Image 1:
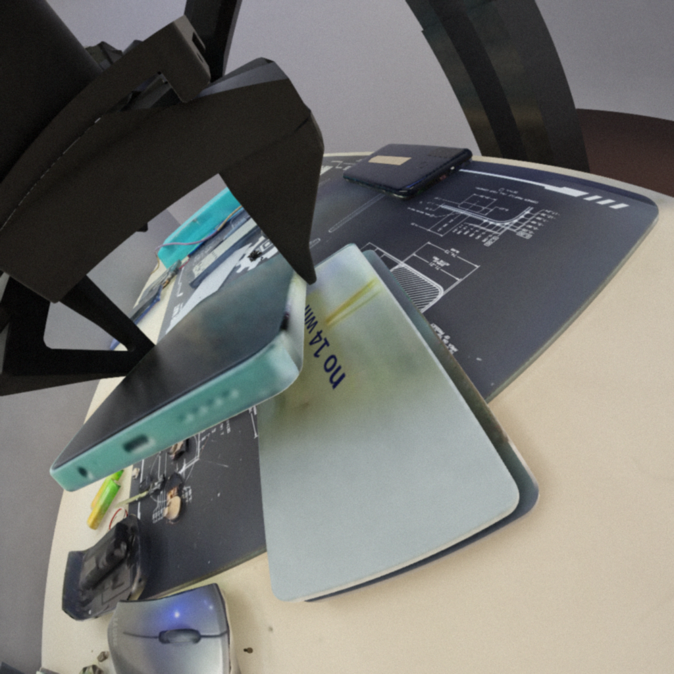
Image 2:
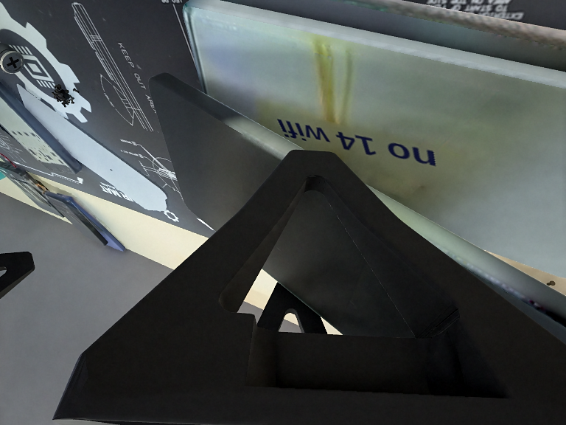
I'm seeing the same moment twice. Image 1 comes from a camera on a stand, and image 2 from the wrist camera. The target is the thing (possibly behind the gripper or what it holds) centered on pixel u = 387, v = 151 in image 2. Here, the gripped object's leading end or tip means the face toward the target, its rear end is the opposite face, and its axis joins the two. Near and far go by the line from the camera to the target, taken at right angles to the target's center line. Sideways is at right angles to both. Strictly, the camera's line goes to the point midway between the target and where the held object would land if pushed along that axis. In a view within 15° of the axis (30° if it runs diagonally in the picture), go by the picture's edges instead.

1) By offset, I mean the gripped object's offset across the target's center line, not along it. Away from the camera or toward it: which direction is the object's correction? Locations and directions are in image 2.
Toward the camera.
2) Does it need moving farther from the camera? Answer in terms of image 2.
No.
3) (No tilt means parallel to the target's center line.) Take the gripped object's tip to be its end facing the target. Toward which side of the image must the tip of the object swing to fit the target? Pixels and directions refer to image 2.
Left
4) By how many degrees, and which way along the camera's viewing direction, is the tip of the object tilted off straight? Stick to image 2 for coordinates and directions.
5° away from the camera
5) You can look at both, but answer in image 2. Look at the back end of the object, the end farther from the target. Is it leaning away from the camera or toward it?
Toward it
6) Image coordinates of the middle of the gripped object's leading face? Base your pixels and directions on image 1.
(226, 326)
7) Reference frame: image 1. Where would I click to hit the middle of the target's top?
(325, 359)
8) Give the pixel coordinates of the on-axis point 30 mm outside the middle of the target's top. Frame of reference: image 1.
(279, 307)
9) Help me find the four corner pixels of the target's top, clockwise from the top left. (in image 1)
(254, 306), (353, 240), (527, 500), (270, 604)
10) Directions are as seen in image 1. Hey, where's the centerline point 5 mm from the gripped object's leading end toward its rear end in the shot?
(220, 316)
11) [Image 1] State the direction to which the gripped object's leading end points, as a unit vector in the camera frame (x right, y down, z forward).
[0.45, 0.81, 0.37]
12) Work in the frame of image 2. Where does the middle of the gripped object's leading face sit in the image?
(306, 231)
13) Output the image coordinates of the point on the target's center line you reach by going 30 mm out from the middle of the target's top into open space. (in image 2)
(362, 209)
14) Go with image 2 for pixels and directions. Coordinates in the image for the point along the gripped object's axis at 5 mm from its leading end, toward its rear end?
(299, 238)
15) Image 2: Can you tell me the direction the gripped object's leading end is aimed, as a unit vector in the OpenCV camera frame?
[0.65, -0.55, 0.52]
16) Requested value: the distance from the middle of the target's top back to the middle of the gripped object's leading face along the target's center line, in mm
28.2 mm
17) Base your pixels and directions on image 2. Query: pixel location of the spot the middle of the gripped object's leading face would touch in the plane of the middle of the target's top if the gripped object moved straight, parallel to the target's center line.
(331, 185)
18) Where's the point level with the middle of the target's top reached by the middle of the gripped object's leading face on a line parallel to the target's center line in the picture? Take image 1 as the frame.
(267, 366)
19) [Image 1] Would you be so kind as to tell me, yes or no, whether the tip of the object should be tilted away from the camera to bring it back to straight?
Yes
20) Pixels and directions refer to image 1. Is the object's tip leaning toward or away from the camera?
It's leaning toward the camera.
